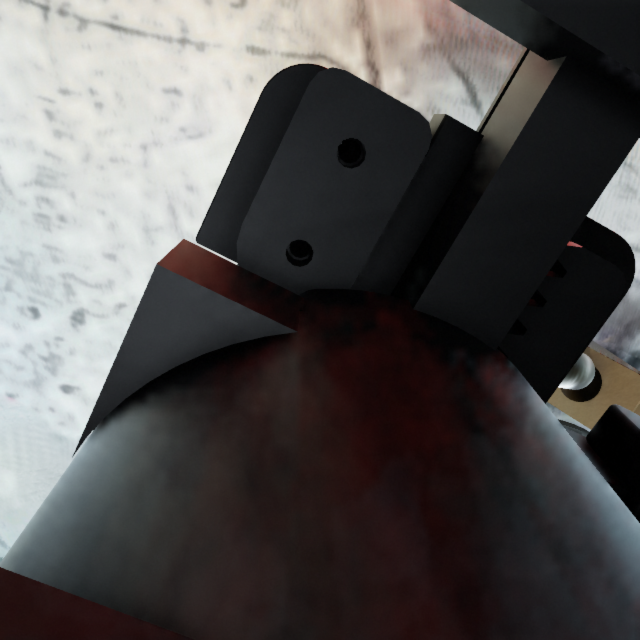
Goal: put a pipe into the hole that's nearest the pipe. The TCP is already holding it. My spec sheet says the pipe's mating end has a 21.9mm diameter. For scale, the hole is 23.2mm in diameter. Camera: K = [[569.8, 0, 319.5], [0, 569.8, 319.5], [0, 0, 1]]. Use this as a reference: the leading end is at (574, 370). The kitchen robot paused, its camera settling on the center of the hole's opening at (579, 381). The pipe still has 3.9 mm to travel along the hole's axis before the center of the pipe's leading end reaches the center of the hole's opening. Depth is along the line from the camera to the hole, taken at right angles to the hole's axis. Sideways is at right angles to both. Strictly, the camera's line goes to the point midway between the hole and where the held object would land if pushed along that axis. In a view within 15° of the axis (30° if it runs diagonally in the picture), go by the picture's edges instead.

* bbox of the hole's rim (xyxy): [559, 361, 601, 401]
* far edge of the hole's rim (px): (561, 372)
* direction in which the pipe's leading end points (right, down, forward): [0.64, 0.14, 0.76]
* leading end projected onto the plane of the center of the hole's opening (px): (577, 371)

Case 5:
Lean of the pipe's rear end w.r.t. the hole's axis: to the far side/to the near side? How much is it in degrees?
near side, 6 degrees

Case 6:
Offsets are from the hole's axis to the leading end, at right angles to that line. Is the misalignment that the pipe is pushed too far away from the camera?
Yes

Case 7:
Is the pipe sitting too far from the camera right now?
Yes

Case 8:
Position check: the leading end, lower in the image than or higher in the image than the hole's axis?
higher

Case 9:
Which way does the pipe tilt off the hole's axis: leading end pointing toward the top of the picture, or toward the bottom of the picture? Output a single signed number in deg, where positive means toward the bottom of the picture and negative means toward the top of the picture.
-4
